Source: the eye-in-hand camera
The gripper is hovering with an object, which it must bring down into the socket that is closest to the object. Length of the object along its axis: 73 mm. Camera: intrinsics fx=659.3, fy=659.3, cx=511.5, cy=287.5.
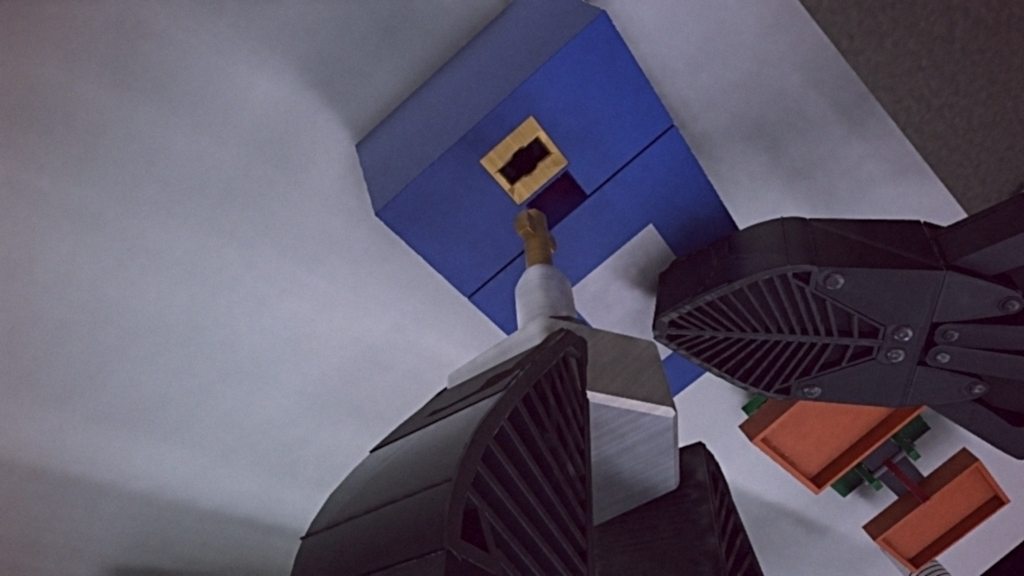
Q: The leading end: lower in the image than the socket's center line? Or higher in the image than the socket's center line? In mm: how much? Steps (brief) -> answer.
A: Leading end at (532, 213), socket at (525, 162)
Gap along the axis ≈ 18.0 mm
Pushed straight in, it lands at (511, 184)
Its miss has a component of 21.0 px down in the image
Scale that way ≈ 3.54 px/mm
Offset = 21.0 / 3.54 = 5.9 mm
Final answer: Lower, 5.9 mm
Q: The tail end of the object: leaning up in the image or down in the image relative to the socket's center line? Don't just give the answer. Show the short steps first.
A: Leading end at (532, 213)
30 mm back along its center line: (543, 294)
If it were straight, that would be at (578, 274)
The difference has a component of 17.3 px down in the image
At about 4.05 px/mm, that's 17.3 / 4.05 = 4.3 mm
Its tail end leans asin(4.3 / 30) = 8° that way, so its leading end points up in the image
Final answer: Down
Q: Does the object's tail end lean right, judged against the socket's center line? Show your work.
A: Leading end at (532, 213)
30 mm back along its center line: (543, 294)
If it were straight, that would be at (578, 274)
The difference has a component of 32.1 px left
At about 4.56 px/mm, that's 32.1 / 4.56 = 7.0 mm
Its tail end leans asin(7.0 / 30) = 13° that way, so its leading end points right
Final answer: No
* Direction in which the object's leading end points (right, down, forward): [-0.05, -0.65, 0.76]
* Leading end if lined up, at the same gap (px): (547, 189)
